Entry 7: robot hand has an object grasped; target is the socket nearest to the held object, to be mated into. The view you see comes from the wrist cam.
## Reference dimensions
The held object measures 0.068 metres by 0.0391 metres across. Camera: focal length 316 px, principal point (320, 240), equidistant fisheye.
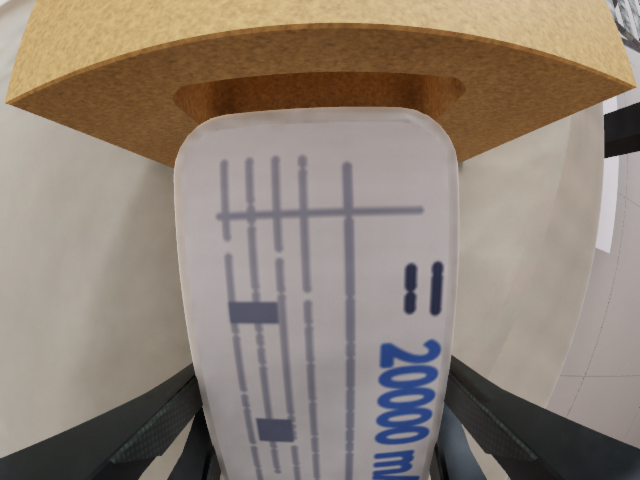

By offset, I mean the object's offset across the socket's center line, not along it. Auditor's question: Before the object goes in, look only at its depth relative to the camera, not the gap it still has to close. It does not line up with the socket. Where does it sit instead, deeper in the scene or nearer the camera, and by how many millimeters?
Deeper in the scene, 2.8 mm
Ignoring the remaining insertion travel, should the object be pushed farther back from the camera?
No.
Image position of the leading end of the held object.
(314, 121)
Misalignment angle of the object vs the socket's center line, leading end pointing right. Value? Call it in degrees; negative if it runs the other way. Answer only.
0
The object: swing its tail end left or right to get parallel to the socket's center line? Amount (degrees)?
0°
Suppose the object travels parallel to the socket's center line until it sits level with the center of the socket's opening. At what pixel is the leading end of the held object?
(313, 111)
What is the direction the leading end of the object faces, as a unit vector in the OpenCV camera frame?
[-0.03, -0.99, -0.11]
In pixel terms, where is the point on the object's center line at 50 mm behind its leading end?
(320, 305)
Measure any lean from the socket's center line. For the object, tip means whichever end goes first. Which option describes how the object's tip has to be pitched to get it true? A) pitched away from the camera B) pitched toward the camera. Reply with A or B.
A
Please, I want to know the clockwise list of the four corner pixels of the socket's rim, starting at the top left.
(159, 90), (479, 80), (423, 130), (214, 138)
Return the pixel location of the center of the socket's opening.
(319, 107)
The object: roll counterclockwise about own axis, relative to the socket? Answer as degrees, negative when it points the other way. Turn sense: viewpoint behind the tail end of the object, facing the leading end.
+2
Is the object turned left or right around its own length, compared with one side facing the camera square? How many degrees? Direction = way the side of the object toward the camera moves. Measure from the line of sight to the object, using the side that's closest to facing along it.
left, 2°
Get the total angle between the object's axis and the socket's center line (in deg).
4°
